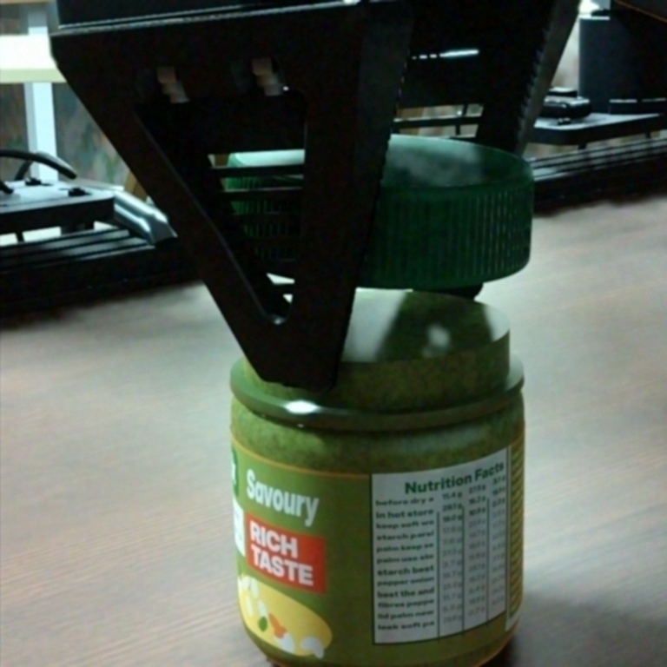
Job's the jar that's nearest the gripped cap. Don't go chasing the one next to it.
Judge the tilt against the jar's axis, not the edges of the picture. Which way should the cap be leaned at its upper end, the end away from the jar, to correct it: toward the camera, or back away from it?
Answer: Back away from it
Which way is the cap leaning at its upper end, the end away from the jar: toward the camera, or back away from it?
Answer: Toward the camera
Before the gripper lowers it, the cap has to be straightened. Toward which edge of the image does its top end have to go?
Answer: Left
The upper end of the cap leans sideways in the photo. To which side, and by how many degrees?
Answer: Right, 3°
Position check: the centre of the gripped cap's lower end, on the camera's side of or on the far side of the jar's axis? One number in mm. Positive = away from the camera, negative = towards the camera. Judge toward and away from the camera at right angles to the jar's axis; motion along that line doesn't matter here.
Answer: 0
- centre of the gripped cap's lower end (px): (377, 250)
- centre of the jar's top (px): (375, 321)
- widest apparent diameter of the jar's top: 267 px
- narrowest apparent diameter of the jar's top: 68 px
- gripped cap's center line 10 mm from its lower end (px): (379, 205)
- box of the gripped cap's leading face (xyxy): [224, 217, 529, 290]
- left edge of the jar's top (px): (241, 323)
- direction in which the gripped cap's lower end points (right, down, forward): [-0.03, 0.96, 0.29]
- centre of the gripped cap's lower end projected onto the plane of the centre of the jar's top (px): (378, 320)
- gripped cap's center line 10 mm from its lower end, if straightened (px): (376, 204)
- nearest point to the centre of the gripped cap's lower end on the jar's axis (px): (374, 250)
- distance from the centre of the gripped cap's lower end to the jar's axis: 1 mm
